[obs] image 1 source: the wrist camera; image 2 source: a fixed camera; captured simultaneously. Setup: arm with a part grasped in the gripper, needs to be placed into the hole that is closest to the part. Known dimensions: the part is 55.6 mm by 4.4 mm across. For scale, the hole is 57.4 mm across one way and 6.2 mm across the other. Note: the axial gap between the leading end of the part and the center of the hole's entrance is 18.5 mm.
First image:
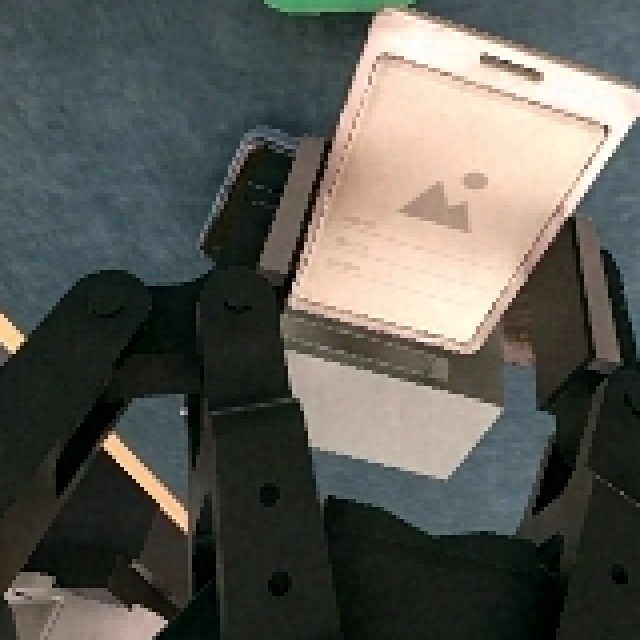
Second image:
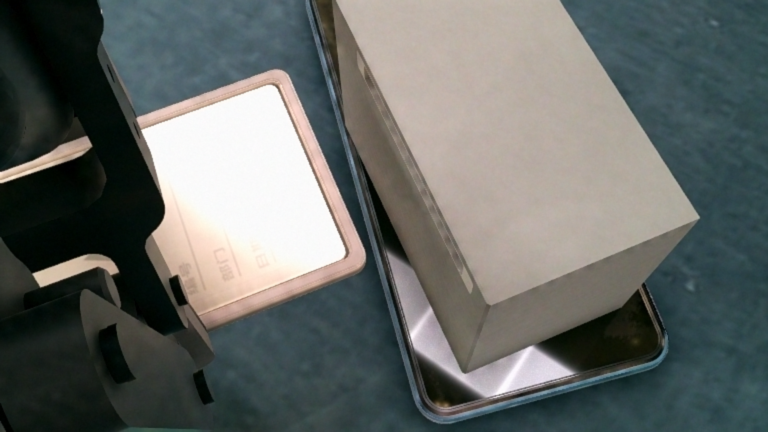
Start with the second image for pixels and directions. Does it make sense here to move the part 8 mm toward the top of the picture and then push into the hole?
Not yet. That move goes the wrong way. Shift the part 8 mm toward the bottom of the picture. Then push it straight in.
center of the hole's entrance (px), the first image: (341, 341)
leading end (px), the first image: (378, 324)
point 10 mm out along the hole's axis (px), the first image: (349, 322)
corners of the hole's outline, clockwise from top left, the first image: (248, 307), (434, 356), (433, 376), (242, 325)
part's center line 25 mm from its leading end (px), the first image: (407, 268)
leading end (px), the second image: (325, 161)
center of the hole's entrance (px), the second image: (410, 165)
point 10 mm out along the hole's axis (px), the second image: (371, 180)
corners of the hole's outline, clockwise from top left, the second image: (363, 64), (463, 266), (461, 276), (364, 78)
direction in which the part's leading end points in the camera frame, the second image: [0.92, -0.36, 0.13]
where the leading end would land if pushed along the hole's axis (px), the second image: (399, 134)
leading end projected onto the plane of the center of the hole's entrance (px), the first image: (361, 359)
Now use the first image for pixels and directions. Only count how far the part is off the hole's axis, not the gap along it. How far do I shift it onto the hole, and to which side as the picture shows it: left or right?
8 mm to the left
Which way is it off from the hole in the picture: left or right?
Right
